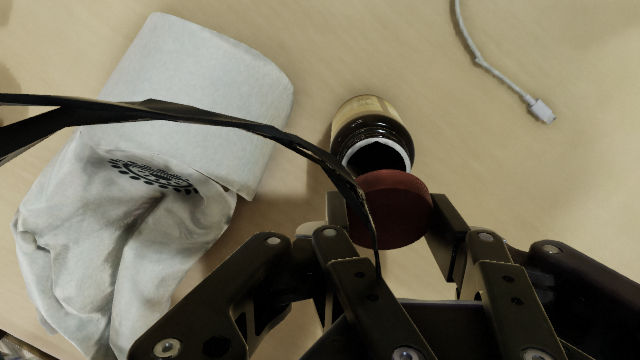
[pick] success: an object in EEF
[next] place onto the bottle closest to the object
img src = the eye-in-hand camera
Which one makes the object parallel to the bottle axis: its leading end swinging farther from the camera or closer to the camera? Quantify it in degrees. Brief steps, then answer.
If it were straight, the object would be seen about 27° from end-on
It's seen about 46° from end-on
Its tail end leans 46 - 27 = 19° farther from the camera, so its leading end points closer to the camera
=> farther, 19 degrees

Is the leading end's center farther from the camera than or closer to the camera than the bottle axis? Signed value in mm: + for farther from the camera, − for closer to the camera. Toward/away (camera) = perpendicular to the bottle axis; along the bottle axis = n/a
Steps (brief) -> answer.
Leading end at [383, 203], bottle at [375, 171]
Gap along the axis ≈ 23.0 mm
Pushed straight on, it lands at [378, 183]
Its miss has a component of 12.3 px farther from the camera
Scale that way ≈ 1.83 px/mm
Offset = 12.3 / 1.83 = 6.7 mm
=> 6.7
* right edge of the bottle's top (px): [410, 163]
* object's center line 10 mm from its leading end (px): [386, 220]
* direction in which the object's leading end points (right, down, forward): [0.02, -0.67, 0.74]
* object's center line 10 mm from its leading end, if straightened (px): [386, 214]
